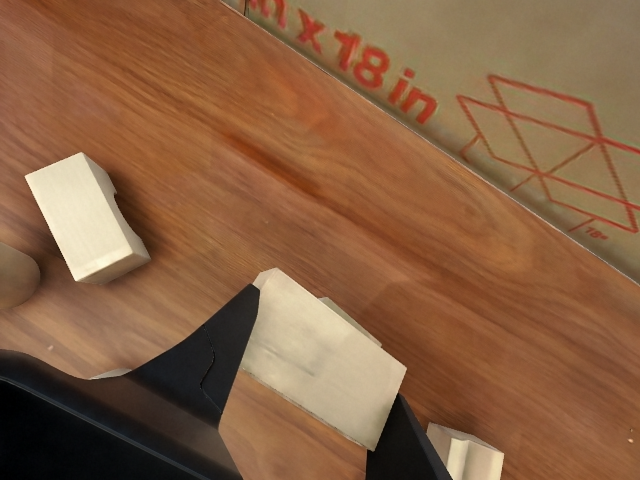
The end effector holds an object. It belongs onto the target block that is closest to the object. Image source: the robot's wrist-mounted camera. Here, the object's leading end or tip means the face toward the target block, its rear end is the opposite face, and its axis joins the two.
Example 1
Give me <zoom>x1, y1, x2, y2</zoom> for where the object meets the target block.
<zoom>120, 170, 430, 480</zoom>
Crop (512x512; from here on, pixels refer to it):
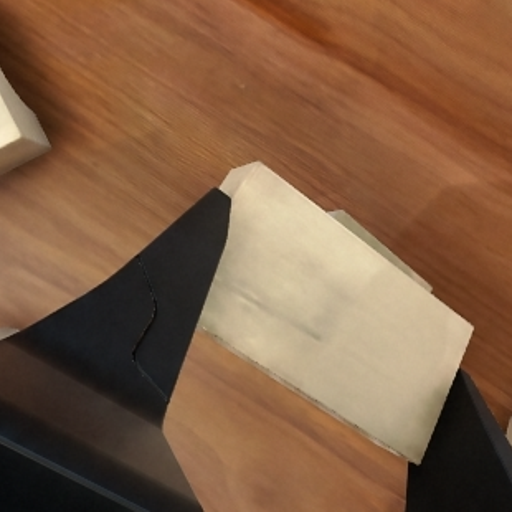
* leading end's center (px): [306, 310]
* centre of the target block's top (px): [348, 297]
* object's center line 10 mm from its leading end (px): [330, 315]
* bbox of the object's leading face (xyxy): [144, 168, 432, 445]
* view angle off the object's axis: 28°
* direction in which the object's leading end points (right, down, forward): [-0.49, 0.18, 0.85]
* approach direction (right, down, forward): [-0.13, 0.19, 0.97]
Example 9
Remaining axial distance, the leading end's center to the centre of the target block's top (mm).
Can't tell exactly when looking along the axis: about 9 to 25 mm. A look from the side would settle it.
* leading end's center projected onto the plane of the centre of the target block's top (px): [300, 301]
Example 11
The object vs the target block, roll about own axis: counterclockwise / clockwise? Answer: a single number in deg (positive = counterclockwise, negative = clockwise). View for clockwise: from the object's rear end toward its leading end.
+6
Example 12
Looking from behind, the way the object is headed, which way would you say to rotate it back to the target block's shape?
Clockwise.
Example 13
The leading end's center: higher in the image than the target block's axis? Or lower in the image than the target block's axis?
lower
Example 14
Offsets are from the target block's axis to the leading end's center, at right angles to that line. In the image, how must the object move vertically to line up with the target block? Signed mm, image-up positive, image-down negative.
+1 mm
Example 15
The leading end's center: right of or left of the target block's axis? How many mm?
left, 11 mm
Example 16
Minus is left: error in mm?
-11 mm
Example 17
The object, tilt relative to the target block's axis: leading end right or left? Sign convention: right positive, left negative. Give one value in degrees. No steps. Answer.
-22
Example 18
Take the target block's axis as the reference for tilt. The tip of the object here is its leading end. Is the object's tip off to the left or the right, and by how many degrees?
The left, 22°
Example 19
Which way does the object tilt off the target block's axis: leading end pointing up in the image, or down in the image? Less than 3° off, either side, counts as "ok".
ok
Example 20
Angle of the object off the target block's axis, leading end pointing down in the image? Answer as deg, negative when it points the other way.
+1
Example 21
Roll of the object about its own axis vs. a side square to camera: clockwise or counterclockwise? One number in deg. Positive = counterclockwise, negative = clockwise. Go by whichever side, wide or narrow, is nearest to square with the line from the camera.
-19
